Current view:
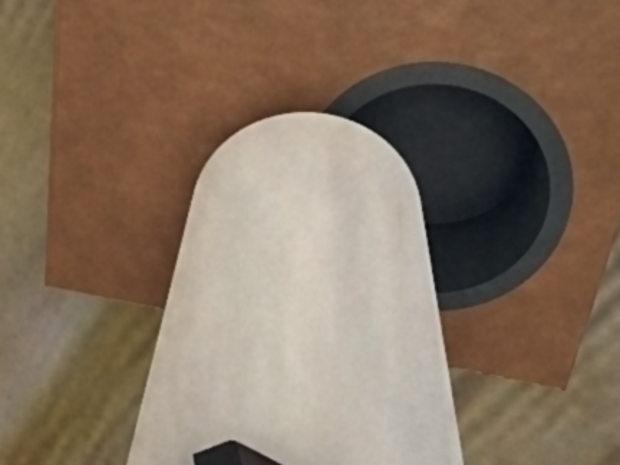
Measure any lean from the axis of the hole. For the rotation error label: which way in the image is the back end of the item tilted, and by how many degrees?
Right, 6°
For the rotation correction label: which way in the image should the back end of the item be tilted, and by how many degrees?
Left, 6°
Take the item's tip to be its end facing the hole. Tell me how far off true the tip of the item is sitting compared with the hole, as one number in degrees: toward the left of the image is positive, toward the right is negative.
6°
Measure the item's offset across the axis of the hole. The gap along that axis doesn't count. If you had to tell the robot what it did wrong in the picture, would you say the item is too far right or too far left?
I'd say it's too far left.
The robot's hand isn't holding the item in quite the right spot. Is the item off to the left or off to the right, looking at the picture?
It's off to the left.
